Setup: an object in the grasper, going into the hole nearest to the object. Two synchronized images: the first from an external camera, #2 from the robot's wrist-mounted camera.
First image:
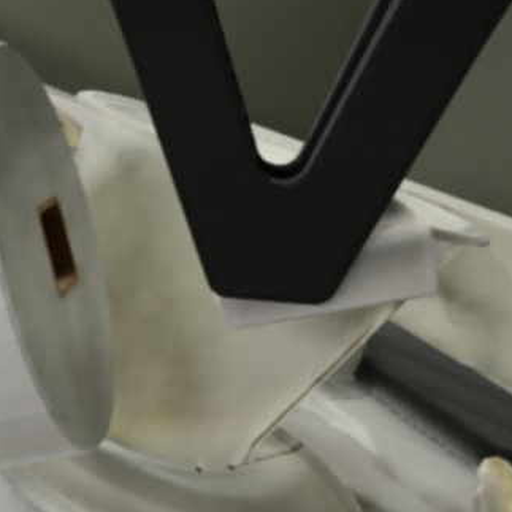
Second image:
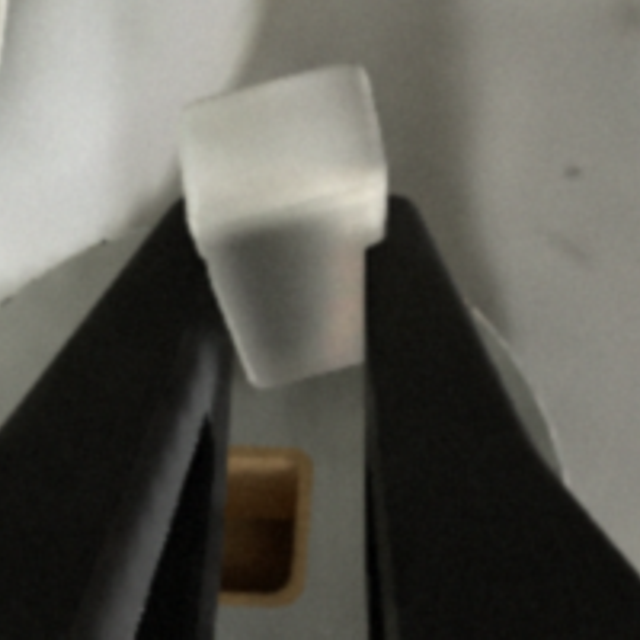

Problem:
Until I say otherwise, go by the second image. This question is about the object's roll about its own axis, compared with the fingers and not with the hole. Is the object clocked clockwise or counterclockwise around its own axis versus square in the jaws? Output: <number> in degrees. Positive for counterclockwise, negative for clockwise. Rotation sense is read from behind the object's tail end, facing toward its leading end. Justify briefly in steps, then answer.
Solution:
Across its leading end, its midline runs from (241, 337) to (362, 315)
Square in the fingers, that would run from (240, 326) to (363, 326)
So it's rolled about 11° counterclockwise
Final answer: 11

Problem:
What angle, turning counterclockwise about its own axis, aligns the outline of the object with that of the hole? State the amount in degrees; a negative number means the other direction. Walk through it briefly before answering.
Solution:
Across its leading end, its midline runs from (241, 337) to (362, 315)
Matched to the hole, that would run from (240, 325) to (363, 327)
So it's rolled about 13° counterclockwise
Final answer: -13

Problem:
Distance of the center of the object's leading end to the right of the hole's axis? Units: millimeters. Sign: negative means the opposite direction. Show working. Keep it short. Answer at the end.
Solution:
Leading end at (301, 326), hole at (218, 523)
Gap along the axis ≈ 20.3 mm
Pushed straight in, it lands at (316, 426)
Its miss has a component of 117.7 px right
Scale that way ≈ 11.86 px/mm
Offset = 117.7 / 11.86 = 9.9 mm
Final answer: 9.9

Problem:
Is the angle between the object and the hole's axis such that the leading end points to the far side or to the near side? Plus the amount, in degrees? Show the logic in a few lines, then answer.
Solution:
Leading end at (301, 326)
20 mm back along its center line: (280, 193)
If it were straight, that would be at (282, 195)
The difference has a component of 1.4 px to the far side
At about 13.58 px/mm, that's 1.4 / 13.58 = 0.1 mm
Its tail end leans asin(0.1 / 20) = 0° that way
Final answer: 0 degrees

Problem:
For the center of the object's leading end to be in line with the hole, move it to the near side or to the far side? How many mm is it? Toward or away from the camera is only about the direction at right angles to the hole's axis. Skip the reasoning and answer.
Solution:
Near side, 6.1 mm

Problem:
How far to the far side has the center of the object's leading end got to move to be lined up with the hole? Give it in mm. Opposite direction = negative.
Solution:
-6.1
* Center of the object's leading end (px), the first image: (209, 284)
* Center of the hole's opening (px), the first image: (58, 245)
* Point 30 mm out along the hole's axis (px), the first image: (266, 196)
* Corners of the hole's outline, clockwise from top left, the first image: (38, 213), (57, 201), (76, 274), (59, 293)
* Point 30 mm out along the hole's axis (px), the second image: (170, 382)
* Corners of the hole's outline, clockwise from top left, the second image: (149, 454), (300, 459), (291, 596), (133, 590)
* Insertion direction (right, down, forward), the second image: [0.05, 0.57, 0.82]
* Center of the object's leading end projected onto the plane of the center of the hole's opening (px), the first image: (63, 315)

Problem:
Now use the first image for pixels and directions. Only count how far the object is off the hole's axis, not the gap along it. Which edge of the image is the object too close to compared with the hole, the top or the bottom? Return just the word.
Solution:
bottom
